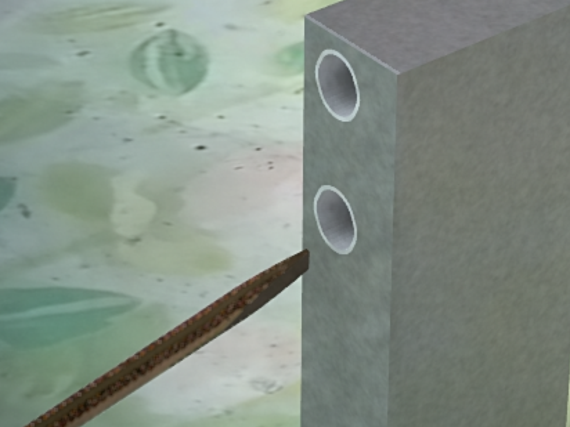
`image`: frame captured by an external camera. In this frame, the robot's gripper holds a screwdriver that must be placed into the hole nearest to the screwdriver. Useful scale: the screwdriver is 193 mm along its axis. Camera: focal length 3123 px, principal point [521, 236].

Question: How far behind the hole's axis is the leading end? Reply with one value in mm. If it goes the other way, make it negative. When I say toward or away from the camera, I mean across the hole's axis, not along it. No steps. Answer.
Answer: +7.2

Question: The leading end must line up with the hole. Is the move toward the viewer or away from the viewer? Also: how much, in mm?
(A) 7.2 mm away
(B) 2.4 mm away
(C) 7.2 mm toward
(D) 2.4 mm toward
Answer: C

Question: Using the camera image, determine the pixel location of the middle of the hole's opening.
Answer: [335, 219]

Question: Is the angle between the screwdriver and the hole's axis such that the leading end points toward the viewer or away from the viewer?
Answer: Toward

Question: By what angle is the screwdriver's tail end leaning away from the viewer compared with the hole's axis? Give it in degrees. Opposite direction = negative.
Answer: +8

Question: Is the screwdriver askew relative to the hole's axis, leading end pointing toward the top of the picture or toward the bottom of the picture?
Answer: Up

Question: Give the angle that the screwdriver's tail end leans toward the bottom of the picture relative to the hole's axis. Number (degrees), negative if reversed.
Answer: +9

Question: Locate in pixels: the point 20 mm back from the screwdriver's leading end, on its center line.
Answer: [214, 320]

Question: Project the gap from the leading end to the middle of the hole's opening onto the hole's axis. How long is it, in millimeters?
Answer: 3.6 mm

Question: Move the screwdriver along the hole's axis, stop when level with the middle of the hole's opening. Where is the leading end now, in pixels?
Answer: [324, 251]

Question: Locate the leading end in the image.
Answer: [307, 258]

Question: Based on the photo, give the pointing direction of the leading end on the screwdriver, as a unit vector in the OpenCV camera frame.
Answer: [0.74, -0.51, 0.44]

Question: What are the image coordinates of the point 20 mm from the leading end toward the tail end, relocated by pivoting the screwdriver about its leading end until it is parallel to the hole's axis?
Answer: [213, 300]
